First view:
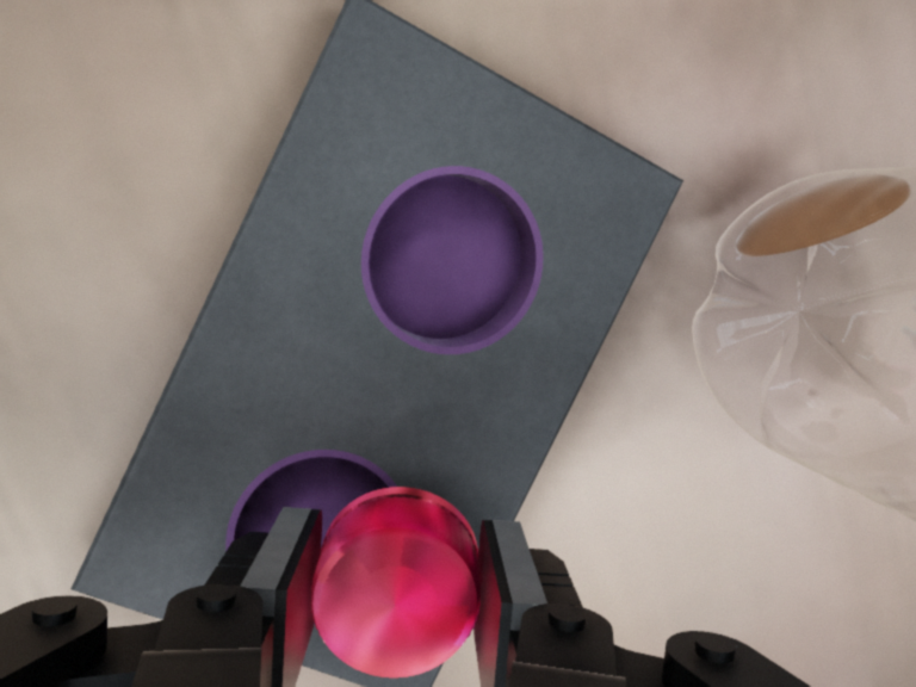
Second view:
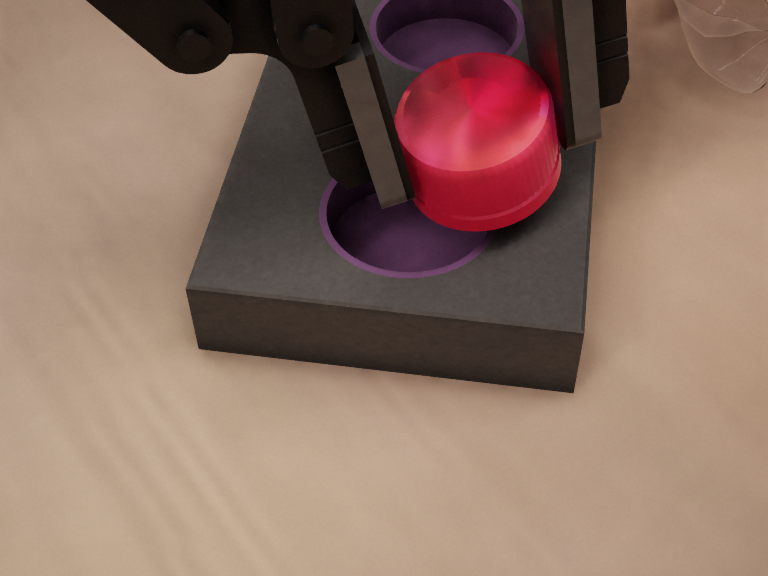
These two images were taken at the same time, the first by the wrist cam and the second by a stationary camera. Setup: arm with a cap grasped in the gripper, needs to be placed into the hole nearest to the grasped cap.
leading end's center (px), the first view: [399, 560]
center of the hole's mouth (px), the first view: [320, 538]
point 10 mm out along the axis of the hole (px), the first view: [323, 559]
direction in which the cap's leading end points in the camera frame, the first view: [-0.02, -0.23, 0.97]
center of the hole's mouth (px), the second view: [409, 209]
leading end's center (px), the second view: [483, 168]
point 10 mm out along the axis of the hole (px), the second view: [409, 172]
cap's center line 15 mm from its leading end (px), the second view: [473, 116]
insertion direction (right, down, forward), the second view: [0.02, 0.65, 0.76]
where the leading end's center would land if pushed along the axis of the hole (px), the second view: [481, 200]
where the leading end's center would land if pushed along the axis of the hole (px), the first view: [393, 542]

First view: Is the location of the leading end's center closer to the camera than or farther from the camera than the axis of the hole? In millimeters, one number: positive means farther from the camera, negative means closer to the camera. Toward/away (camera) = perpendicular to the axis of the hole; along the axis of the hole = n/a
5

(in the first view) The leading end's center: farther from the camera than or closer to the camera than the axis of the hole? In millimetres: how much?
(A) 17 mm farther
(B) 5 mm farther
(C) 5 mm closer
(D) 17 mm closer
B

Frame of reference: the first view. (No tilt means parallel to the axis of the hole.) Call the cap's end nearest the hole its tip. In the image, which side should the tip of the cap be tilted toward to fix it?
Left

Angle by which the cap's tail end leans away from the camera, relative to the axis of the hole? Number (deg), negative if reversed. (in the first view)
1

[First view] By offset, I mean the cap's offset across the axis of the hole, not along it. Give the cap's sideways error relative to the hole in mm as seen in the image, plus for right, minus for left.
+14 mm

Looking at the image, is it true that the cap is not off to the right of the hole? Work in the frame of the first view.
No
